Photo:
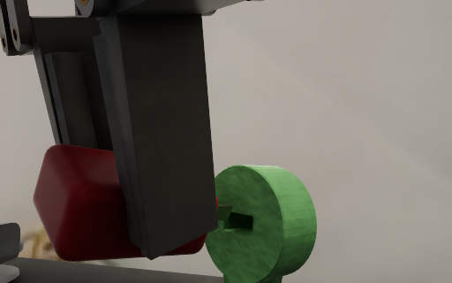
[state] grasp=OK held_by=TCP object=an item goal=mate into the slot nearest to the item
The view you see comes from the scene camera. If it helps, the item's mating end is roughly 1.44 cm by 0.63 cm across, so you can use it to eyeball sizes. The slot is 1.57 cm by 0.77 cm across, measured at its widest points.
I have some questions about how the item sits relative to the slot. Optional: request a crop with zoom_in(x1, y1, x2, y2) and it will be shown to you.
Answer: zoom_in(90, 83, 290, 283)
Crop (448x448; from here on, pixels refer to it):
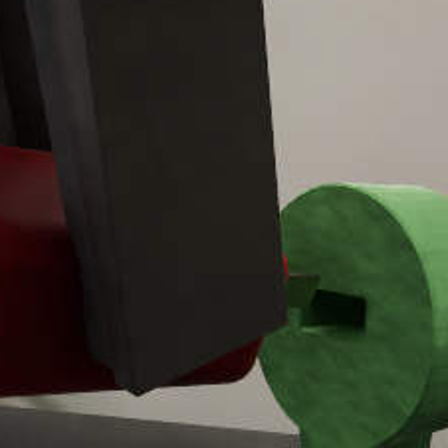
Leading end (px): x=292, y=272
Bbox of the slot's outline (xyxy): [299, 285, 366, 345]
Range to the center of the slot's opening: 14.3 cm
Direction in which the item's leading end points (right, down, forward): [0.73, 0.14, 0.67]
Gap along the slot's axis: 2 mm
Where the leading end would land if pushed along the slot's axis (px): x=300, y=271

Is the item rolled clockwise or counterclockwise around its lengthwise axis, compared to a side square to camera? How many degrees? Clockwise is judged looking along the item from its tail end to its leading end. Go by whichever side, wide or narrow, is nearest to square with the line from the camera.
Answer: 28° clockwise

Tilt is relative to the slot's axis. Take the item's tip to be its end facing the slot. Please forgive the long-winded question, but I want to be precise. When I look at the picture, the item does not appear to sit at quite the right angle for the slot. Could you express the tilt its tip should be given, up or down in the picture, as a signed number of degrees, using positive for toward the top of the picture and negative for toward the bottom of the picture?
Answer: +4°

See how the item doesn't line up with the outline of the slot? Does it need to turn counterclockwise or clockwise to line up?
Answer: counterclockwise

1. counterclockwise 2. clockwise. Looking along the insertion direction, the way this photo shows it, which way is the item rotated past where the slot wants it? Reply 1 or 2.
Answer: 2

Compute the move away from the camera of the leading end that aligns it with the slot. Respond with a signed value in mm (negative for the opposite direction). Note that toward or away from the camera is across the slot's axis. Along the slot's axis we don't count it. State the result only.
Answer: -7

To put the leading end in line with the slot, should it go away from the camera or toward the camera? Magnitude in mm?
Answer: 7 mm toward

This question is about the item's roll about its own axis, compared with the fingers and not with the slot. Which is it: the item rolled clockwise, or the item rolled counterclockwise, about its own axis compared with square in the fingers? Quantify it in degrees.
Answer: 17° clockwise

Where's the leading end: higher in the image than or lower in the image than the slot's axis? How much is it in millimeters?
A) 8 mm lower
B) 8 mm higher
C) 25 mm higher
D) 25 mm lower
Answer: B

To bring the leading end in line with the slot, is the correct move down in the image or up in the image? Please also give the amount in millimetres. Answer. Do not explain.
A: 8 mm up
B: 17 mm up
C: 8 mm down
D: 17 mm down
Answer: C
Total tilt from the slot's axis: 4°
